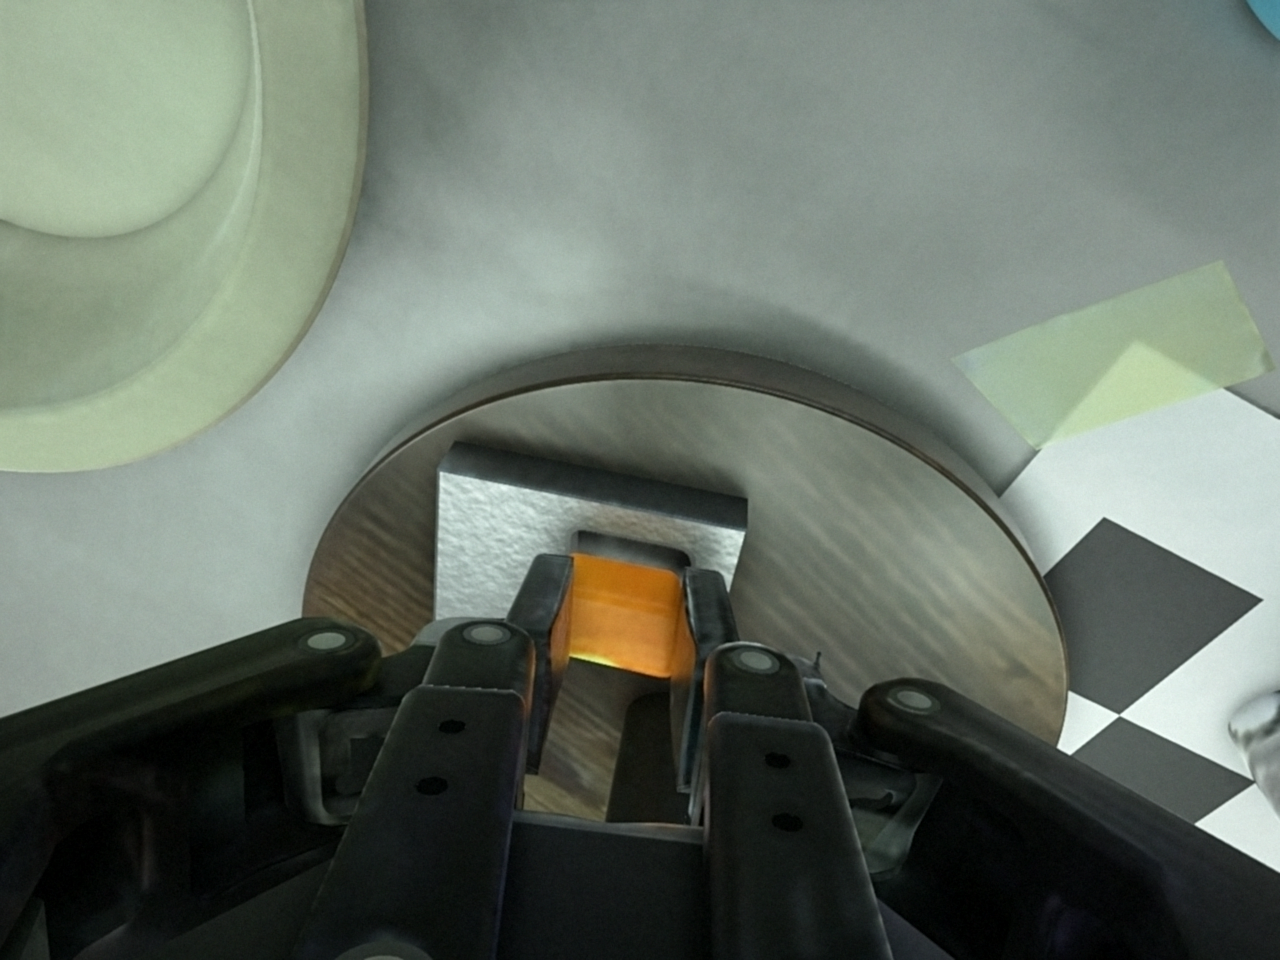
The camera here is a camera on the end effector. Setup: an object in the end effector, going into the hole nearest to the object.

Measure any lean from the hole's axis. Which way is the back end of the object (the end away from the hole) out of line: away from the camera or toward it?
Toward it
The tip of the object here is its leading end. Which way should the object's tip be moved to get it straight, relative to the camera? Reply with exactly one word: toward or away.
toward
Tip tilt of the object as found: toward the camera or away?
As found, the tip is tilted 5.1° away from the camera.
